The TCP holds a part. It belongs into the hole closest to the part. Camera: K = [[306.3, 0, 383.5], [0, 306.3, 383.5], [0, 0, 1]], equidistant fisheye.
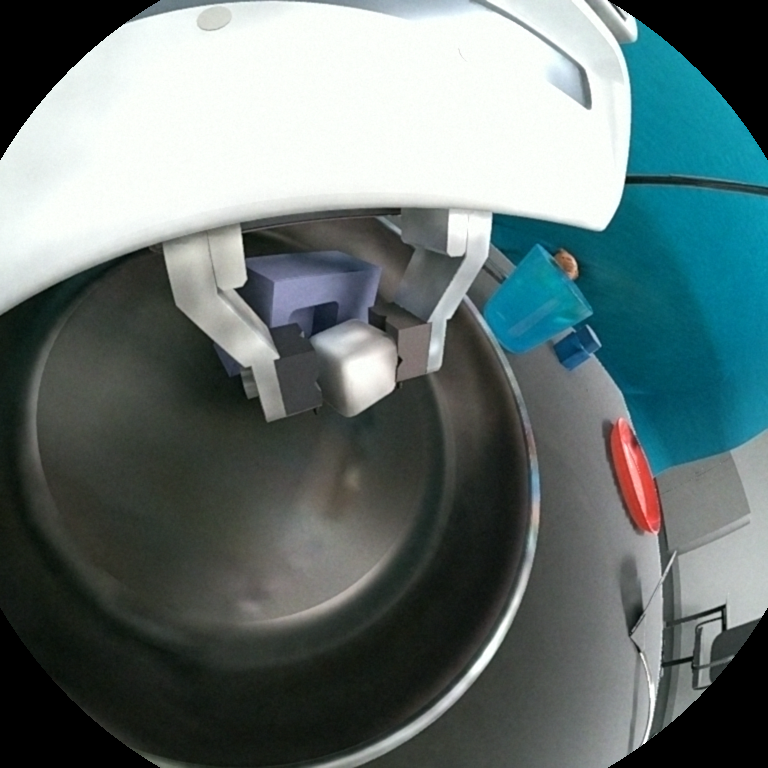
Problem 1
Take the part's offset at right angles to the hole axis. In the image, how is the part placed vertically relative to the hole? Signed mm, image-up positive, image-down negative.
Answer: -1.5 mm
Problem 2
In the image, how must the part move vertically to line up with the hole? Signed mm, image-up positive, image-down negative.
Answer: +1.5 mm
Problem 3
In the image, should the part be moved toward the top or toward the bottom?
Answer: Top
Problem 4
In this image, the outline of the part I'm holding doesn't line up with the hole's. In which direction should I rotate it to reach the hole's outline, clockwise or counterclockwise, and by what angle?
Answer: Clockwise, 10°.
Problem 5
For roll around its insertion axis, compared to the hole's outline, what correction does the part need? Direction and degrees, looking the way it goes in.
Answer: Clockwise 10°
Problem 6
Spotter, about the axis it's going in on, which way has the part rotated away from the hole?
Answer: Counterclockwise
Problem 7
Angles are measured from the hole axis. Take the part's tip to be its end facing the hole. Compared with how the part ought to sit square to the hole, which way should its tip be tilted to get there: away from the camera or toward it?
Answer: Toward it
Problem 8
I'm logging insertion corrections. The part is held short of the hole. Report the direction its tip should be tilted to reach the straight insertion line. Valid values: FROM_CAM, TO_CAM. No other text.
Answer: TO_CAM
